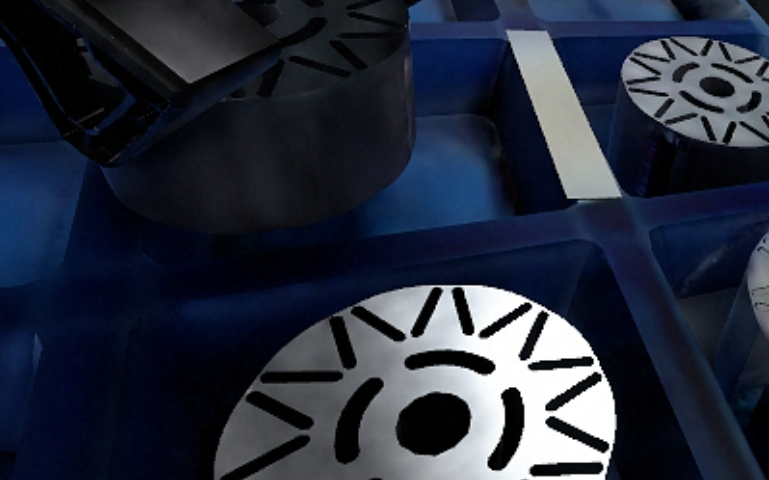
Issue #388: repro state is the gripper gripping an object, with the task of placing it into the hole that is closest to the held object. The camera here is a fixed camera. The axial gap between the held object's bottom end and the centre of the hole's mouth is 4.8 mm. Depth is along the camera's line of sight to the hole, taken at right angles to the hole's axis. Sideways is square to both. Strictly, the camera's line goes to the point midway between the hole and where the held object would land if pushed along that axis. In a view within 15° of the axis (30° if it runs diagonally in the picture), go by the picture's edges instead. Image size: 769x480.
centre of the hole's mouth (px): [370, 123]
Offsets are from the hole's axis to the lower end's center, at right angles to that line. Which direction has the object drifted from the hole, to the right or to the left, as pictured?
It has drifted to the left.
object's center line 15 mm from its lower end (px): [263, 97]
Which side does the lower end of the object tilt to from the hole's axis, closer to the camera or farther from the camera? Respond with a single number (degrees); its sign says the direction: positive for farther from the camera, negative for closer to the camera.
0
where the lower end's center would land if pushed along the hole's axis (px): [275, 152]
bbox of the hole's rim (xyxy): [136, 37, 580, 269]
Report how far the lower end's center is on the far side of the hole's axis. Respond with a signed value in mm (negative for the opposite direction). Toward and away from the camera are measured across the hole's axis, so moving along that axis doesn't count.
-10.4
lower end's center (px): [273, 139]
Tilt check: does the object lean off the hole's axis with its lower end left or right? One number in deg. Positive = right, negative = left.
1
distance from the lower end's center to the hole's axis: 27.8 mm
